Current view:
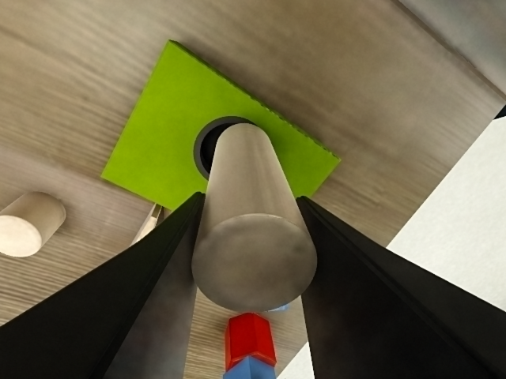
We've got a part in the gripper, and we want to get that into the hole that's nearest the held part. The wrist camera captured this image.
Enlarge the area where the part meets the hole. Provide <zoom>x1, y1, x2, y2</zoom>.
<zoom>100, 30, 370, 300</zoom>
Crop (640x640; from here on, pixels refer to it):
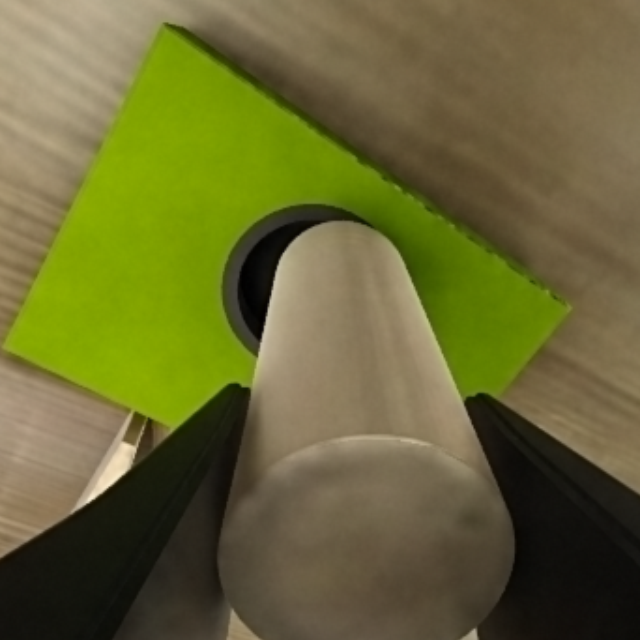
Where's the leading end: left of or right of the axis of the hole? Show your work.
Leading end at [341, 286], hole at [312, 294]
Gap along the axis ≈ 4.4 mm
Pushed straight in, it lands at [339, 280]
Its miss has a component of 29.2 px right
Scale that way ≈ 4.42 px/mm
Offset = 29.2 / 4.42 = 6.6 mm
Answer: Right
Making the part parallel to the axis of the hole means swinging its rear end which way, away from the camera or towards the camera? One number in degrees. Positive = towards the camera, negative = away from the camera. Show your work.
If it were straight, the part would be seen about 19° from end-on
It's seen about 18° from end-on
Its rear end leans 19 - 18 = 1° towards the camera, so its leading end points away from the camera
Answer: -1
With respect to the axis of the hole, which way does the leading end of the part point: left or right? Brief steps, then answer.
Leading end at [341, 286]
50 mm back along its center line: [351, 388]
If it were straight, that would be at [369, 392]
The difference has a component of 17.4 px left
At about 6.61 px/mm, that's 17.4 / 6.61 = 2.6 mm
Its rear end leans asin(2.6 / 50) = 3° that way, so its leading end points right
Answer: Right
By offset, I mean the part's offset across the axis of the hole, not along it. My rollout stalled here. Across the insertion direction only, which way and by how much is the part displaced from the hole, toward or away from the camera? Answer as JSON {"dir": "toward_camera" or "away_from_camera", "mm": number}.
{"dir": "toward_camera", "mm": 2.0}
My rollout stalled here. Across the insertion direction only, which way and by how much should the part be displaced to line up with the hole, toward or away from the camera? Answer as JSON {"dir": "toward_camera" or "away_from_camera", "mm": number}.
{"dir": "away_from_camera", "mm": 2.0}
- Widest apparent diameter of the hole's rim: 149 px
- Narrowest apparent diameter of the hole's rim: 141 px
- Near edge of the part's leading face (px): [329, 221]
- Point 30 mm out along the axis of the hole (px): [320, 348]
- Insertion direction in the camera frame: [-0.12, -0.45, 0.89]
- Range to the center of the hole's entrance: 15.0 cm
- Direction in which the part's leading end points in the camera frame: [-0.06, -0.43, 0.90]
